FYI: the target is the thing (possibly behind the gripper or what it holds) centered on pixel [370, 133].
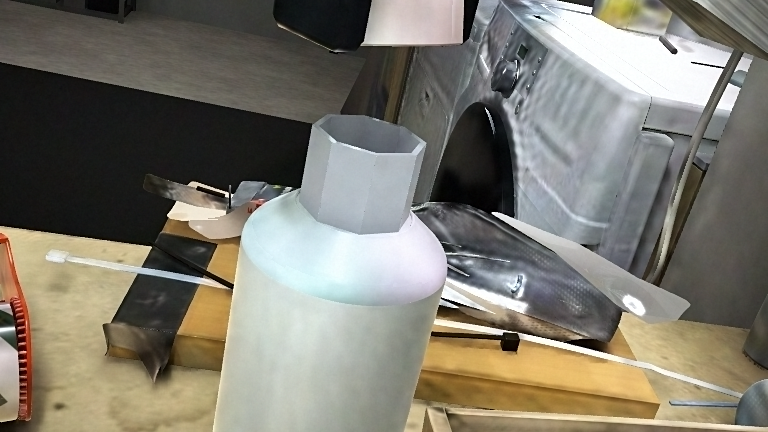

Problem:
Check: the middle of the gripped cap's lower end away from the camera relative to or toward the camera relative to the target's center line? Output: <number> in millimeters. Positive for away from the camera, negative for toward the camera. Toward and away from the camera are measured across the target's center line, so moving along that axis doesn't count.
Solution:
-0.5
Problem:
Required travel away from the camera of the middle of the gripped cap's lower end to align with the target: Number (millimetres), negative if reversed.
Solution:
0.5
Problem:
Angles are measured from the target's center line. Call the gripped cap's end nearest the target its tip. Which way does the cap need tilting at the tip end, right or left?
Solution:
Left
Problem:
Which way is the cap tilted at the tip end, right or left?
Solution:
Right
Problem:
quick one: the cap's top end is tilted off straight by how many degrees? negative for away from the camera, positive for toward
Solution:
-10°
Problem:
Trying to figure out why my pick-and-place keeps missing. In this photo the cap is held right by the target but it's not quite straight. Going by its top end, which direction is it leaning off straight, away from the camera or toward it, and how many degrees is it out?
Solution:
Away from the camera, 10°
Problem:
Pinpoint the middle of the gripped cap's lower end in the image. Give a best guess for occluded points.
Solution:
(388, 43)
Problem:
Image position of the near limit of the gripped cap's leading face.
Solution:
(385, 46)
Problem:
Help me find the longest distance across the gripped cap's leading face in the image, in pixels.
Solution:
147
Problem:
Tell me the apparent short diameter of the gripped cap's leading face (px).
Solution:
5
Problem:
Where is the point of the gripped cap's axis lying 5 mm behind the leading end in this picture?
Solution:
(388, 19)
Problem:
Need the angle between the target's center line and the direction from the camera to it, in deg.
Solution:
71
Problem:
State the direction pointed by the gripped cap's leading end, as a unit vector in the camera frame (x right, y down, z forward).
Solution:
[-0.01, 0.97, 0.25]
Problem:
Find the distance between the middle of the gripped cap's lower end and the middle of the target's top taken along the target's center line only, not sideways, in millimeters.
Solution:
21.4
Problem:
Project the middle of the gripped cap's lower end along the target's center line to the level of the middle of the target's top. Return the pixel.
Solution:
(369, 134)
